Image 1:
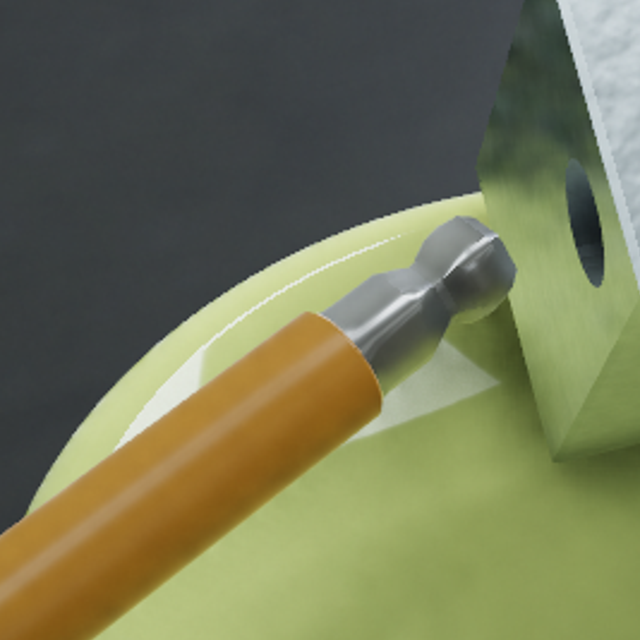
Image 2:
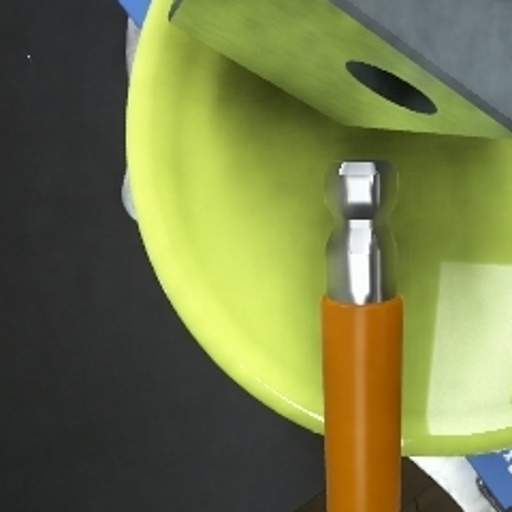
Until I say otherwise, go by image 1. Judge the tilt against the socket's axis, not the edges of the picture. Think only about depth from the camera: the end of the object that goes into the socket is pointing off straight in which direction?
Away from the camera

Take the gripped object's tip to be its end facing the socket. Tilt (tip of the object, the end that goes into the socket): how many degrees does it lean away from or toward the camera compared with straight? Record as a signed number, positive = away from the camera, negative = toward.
13°

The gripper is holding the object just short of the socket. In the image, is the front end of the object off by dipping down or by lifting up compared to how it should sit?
up

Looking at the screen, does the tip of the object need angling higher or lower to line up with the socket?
Lower
